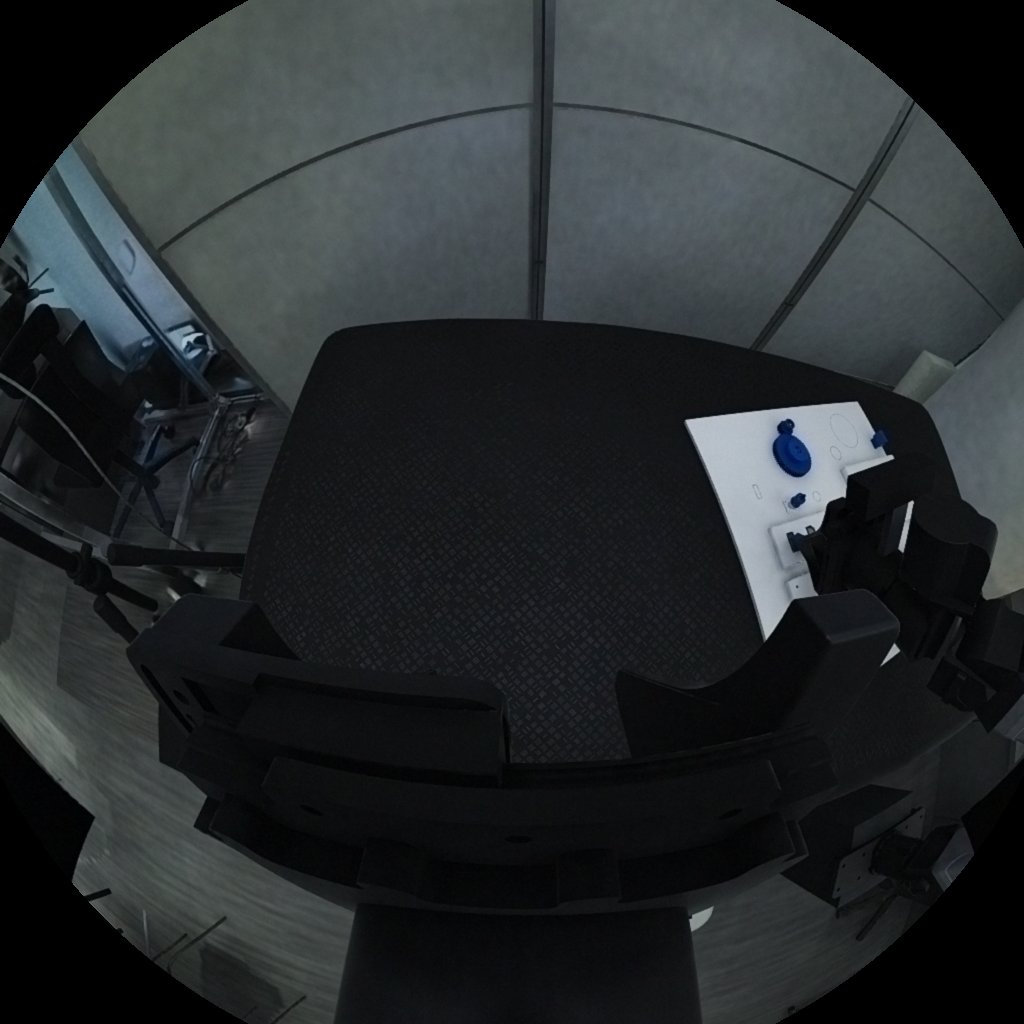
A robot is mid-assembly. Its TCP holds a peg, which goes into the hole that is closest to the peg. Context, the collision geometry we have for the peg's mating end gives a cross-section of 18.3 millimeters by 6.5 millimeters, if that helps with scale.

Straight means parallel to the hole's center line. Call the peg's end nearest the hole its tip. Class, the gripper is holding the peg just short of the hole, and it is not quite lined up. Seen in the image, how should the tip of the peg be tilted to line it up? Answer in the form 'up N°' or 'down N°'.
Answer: down 12°

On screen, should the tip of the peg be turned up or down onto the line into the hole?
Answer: down

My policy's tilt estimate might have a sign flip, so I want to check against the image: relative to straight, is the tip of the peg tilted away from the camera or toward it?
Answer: The tip is tilted away from the camera.

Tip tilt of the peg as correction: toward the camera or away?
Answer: As correction, the tip should be tilted 15° toward the camera.

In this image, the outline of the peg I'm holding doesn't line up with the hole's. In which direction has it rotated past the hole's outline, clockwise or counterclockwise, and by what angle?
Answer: Counterclockwise, 23°.

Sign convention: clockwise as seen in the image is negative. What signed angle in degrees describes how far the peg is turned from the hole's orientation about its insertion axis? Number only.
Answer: 23

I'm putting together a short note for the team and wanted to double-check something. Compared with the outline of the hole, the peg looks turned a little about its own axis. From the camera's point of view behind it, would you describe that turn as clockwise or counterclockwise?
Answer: Counterclockwise

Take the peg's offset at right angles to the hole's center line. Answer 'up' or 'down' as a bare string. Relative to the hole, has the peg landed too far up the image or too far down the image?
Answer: down

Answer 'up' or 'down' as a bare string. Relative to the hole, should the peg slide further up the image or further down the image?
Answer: up

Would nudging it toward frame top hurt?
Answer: No
